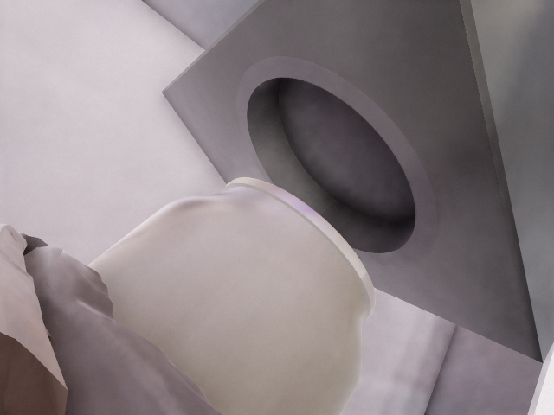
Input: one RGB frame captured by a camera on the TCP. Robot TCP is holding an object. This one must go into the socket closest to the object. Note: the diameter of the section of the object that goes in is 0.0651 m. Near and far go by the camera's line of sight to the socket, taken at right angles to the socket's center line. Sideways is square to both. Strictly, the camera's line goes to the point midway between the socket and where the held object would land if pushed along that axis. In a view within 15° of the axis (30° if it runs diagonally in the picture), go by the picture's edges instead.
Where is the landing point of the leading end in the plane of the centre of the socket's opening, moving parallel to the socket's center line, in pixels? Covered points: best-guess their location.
(345, 197)
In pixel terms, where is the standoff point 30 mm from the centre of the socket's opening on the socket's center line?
(253, 235)
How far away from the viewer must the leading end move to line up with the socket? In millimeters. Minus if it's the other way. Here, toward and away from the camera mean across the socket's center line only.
3.9
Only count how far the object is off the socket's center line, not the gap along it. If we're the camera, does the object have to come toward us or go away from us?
away from us
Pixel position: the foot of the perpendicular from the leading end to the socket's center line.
(264, 225)
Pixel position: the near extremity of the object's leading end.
(331, 222)
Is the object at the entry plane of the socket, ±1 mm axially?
No
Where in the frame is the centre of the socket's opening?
(317, 177)
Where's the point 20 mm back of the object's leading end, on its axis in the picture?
(246, 301)
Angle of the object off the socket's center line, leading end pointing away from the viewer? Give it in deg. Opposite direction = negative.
5.6
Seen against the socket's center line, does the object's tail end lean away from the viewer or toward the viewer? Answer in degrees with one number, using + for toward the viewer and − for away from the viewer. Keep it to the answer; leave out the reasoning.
5.6
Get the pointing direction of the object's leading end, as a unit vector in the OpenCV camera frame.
[0.65, -0.63, 0.43]
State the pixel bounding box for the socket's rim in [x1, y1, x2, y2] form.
[247, 77, 415, 252]
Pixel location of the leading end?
(292, 250)
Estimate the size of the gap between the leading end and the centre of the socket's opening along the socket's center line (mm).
25.4
